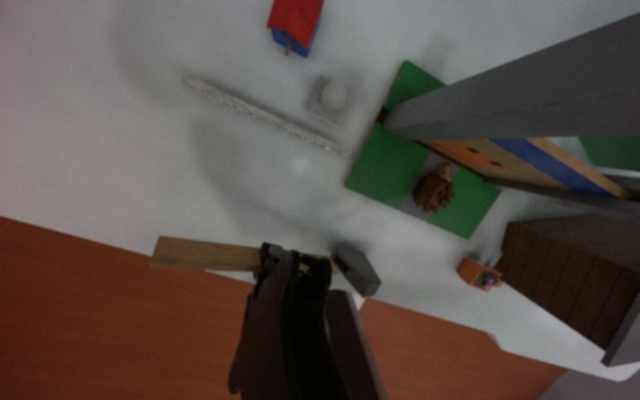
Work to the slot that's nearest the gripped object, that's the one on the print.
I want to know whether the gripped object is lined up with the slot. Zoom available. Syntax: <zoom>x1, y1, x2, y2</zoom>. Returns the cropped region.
<zoom>290, 220, 390, 320</zoom>
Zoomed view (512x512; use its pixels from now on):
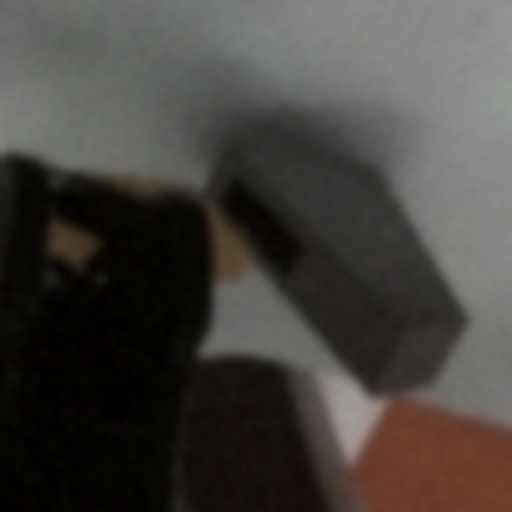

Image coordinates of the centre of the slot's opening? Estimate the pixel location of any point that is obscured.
(259, 224)

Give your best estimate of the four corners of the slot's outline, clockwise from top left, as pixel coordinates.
(235, 172), (304, 247), (286, 280), (219, 203)

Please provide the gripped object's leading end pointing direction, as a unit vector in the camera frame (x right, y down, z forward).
[0.75, 0.27, 0.60]

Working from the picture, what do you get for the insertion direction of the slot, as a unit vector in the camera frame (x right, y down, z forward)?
[0.76, 0.17, 0.63]

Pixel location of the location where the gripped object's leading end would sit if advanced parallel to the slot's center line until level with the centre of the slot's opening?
(284, 226)

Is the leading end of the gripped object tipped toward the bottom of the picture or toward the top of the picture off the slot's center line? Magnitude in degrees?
6° down

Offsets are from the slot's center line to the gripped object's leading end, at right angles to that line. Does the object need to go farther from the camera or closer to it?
Farther from the camera, by 7.4 mm.

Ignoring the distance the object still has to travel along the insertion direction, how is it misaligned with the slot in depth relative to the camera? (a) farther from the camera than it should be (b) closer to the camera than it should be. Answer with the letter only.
b
